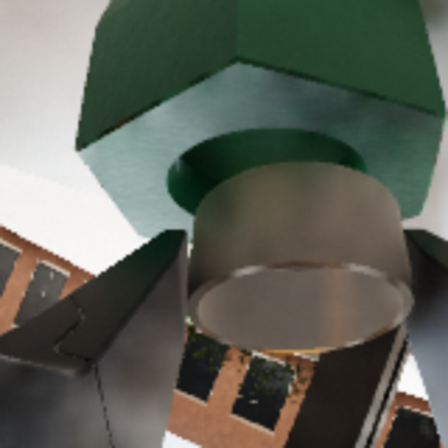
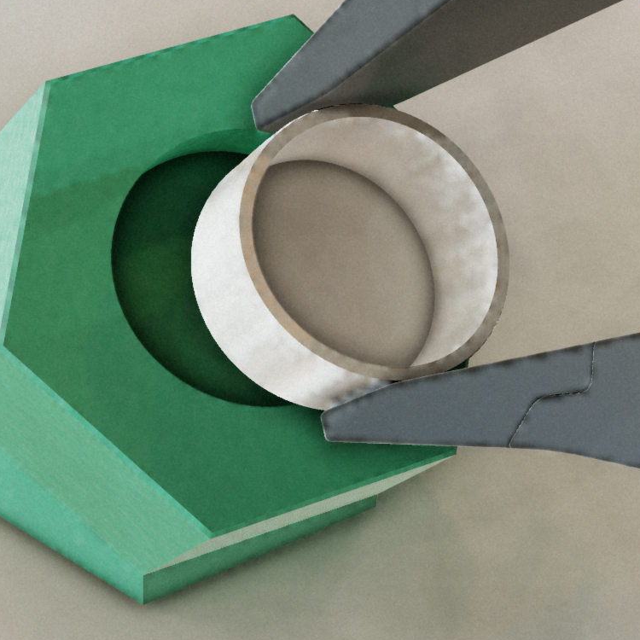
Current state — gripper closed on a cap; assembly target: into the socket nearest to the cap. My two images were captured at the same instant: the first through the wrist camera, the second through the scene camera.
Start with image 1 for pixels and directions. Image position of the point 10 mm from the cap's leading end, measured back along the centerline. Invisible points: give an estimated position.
[299, 266]
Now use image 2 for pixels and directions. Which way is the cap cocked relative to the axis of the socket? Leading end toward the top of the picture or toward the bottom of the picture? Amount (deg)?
3° down
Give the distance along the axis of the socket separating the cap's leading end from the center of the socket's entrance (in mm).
9.4
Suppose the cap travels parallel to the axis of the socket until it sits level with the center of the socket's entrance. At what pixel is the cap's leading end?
[292, 298]
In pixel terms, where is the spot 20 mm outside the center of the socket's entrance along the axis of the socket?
[301, 232]
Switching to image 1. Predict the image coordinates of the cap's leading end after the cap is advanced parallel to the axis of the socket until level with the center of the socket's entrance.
[294, 174]
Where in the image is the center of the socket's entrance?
[268, 186]
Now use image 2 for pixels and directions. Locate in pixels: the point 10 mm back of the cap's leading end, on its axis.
[347, 262]
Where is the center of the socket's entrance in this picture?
[254, 268]
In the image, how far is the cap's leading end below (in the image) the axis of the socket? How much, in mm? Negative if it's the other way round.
+3.8
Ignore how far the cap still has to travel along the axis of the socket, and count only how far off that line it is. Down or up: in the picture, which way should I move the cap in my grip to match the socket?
up
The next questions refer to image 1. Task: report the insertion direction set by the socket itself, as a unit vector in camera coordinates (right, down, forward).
[-0.03, -0.89, 0.45]
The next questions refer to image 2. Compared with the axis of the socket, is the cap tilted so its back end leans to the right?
Yes
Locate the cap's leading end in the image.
[315, 283]
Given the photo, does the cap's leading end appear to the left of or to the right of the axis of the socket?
Right
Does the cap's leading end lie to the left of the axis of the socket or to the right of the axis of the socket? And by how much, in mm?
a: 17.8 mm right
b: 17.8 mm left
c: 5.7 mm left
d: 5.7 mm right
d
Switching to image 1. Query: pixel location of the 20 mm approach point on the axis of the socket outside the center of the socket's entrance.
[271, 281]
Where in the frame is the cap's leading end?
[297, 218]
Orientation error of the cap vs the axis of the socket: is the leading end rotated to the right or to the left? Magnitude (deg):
1° right
